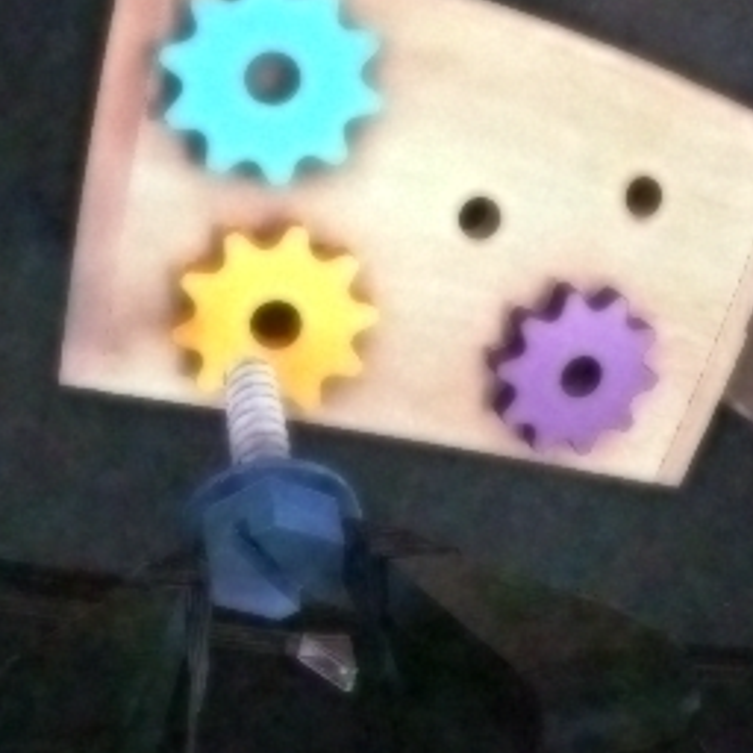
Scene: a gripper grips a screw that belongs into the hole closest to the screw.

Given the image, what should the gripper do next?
Swing the screw's tail end 13.6 deg closer to the camera, pivoting on its leading end. Move the screw 0.91 cm right and 0.14 cm closer to the camera. Then slide it straight in.
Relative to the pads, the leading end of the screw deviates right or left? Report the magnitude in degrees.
right, 0.1 deg
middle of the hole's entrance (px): x=275, y=325
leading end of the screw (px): x=246, y=374
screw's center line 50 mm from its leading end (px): x=268, y=537
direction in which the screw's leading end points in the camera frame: [-0.10, -0.72, 0.69]
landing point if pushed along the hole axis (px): x=242, y=336
